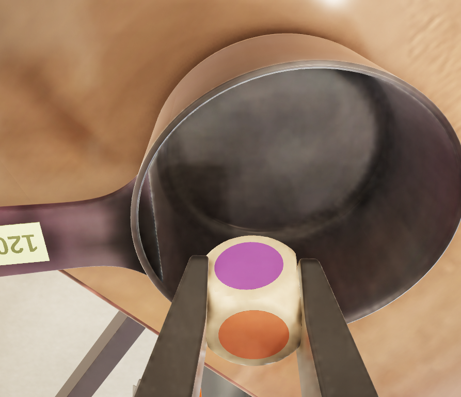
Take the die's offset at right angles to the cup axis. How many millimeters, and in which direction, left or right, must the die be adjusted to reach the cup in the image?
14.4 mm, right
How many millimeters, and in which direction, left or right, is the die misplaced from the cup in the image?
14.4 mm, left
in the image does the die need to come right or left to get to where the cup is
right
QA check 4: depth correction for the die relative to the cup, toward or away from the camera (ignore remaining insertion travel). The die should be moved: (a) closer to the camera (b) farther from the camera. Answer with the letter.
a
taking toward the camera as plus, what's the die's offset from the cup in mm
-3.0 mm
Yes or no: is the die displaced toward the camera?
No
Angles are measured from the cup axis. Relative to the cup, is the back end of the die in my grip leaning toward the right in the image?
No
